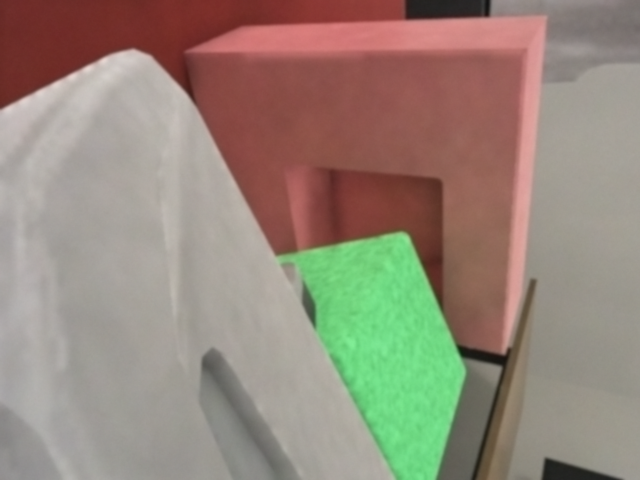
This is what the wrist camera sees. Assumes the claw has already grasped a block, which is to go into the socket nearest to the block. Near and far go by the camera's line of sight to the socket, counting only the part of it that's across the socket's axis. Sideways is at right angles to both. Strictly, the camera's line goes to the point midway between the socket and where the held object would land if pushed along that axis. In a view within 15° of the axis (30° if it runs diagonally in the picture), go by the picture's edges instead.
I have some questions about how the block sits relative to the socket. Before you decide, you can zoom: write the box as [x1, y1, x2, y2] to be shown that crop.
[190, 100, 550, 460]
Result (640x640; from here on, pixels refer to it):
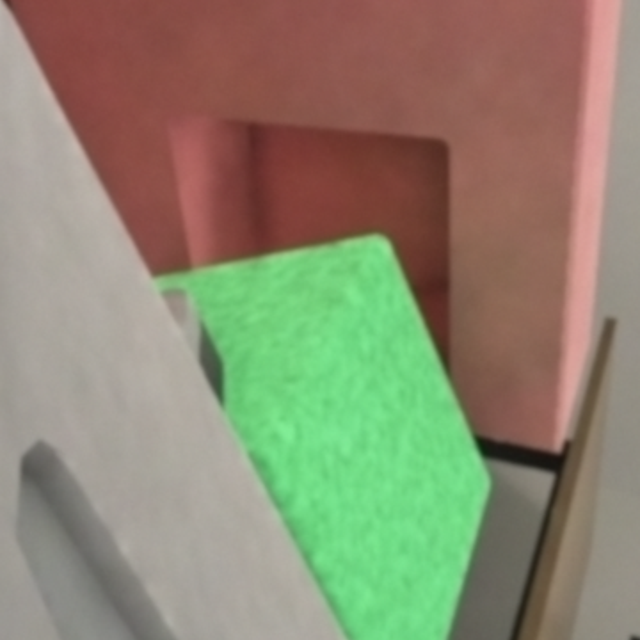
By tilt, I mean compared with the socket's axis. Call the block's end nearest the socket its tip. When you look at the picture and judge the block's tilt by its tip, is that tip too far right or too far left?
The tip is too far left.
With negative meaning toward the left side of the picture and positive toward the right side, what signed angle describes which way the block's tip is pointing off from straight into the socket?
-2°
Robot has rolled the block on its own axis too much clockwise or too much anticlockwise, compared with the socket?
anticlockwise
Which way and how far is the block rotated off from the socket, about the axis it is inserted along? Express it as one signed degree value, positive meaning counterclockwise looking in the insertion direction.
+19°
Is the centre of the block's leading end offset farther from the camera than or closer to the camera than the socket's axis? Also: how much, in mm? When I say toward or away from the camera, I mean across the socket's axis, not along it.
10 mm farther
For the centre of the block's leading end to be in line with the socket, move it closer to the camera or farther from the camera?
Closer
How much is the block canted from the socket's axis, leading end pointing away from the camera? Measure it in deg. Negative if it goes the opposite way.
1
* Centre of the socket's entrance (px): (310, 253)
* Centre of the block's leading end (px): (307, 377)
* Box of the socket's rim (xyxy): [165, 113, 450, 390]
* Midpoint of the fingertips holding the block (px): (248, 502)
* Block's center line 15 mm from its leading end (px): (279, 429)
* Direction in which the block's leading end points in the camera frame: [0.40, -0.52, 0.75]
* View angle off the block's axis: 45 degrees
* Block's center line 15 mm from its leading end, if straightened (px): (276, 428)
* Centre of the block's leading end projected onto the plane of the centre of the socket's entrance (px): (343, 317)
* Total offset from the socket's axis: 16 mm
